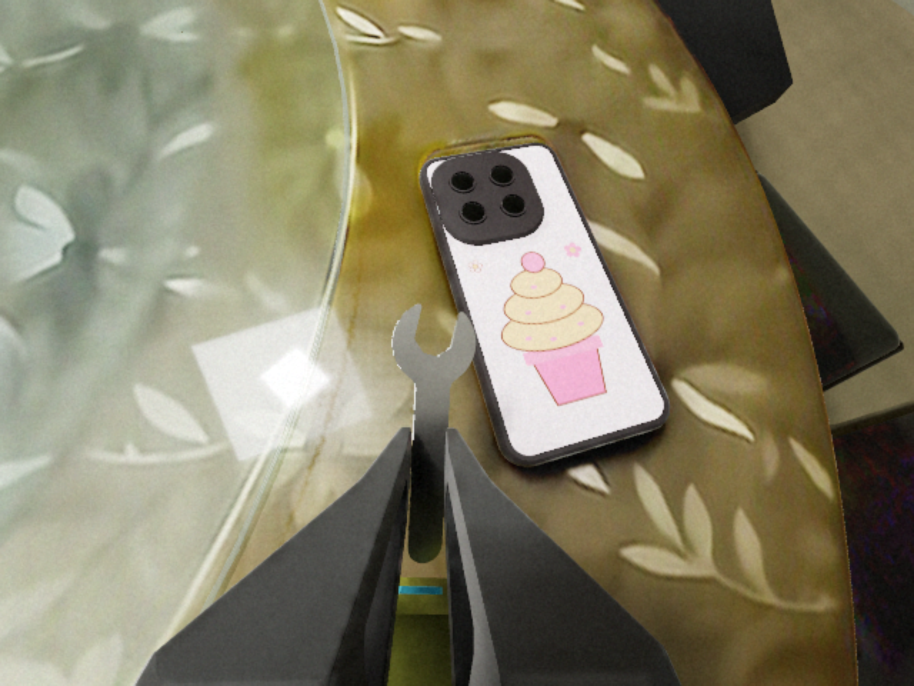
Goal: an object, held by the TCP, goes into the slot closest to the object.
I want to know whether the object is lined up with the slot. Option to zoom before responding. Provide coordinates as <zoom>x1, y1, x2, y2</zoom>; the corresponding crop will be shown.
<zoom>350, 420, 550, 620</zoom>
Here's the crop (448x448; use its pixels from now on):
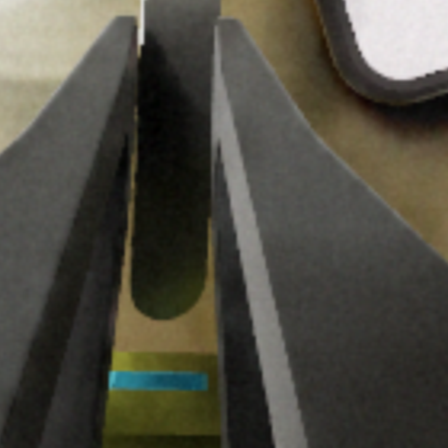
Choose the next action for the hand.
Swing the object's rear end 4 deg closer to the camera, pivoting on its leading end. Twist it 14 deg clockwise, as seen from its rear end. Shift the object 1 mm left and 5 mm closer to the camera. Then guide it straight in.
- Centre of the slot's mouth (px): (158, 380)
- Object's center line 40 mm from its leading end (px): (179, 28)
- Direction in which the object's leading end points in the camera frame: [-0.05, 1.00, 0.03]
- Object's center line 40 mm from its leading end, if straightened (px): (179, 35)
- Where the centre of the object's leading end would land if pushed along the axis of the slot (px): (164, 351)
